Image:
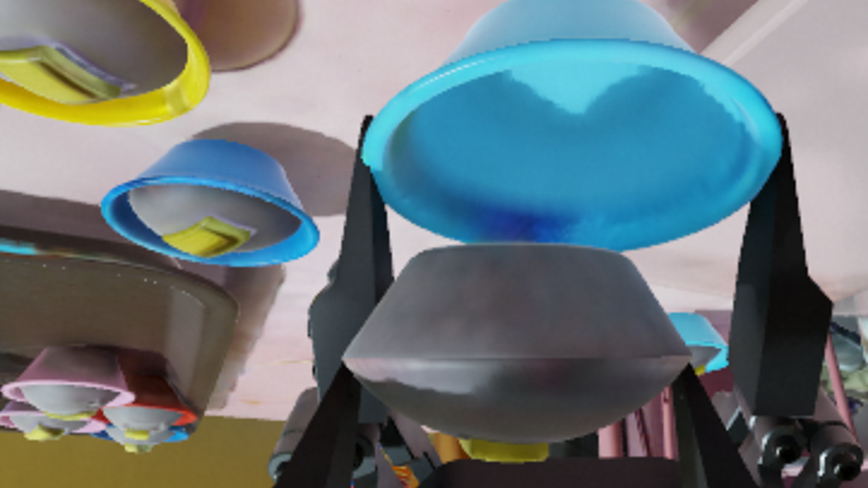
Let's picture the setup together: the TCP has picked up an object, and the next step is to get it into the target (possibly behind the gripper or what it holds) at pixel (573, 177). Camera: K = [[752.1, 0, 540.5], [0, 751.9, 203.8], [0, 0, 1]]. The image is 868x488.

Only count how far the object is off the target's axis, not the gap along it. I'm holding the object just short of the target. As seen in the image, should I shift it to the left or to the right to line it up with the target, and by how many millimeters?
To the right, 9.9 mm
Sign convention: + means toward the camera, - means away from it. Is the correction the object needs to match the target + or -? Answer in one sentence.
The correction is +.
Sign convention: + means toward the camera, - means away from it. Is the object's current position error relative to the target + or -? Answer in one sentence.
The error is -.
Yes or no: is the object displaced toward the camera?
No
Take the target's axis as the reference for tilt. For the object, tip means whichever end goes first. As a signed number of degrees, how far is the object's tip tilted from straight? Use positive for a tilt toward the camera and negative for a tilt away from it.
+15.9°
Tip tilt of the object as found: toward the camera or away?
As found, the tip is tilted 15.9° toward the camera.
